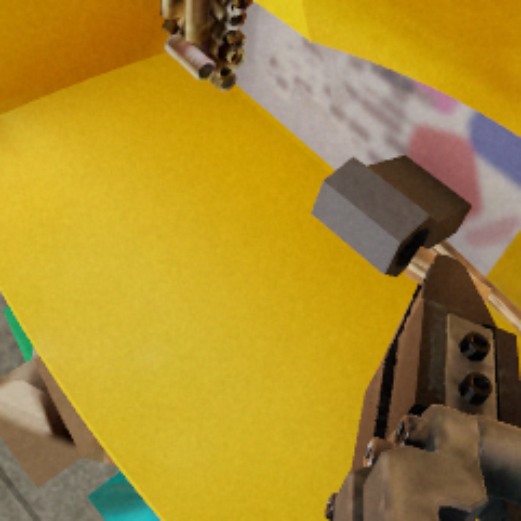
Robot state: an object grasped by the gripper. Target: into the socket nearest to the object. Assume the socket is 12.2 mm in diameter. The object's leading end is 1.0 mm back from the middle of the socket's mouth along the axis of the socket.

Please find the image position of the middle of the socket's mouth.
(412, 247)
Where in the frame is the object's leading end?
(412, 260)
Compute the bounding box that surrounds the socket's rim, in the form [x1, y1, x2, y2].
[395, 227, 429, 267]
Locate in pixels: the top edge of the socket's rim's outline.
(428, 228)
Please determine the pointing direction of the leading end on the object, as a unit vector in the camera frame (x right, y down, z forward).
[-0.85, -0.53, 0.05]
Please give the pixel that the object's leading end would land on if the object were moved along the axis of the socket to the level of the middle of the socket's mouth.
(409, 257)
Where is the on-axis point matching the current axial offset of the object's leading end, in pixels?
(415, 250)
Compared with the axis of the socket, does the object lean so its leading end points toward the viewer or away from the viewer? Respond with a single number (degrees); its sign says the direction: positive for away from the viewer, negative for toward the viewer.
-12
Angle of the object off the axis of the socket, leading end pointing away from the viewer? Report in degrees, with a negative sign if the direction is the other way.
-12
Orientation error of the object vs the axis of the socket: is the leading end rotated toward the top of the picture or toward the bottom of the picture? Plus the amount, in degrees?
Down, 8 degrees
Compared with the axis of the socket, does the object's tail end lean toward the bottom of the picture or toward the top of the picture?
Up
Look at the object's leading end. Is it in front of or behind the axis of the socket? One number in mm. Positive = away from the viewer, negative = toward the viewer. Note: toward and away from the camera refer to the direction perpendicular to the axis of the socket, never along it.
3.4
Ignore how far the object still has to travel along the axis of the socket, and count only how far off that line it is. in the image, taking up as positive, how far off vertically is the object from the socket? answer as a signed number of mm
-2.3 mm
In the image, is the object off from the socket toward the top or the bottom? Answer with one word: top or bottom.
bottom
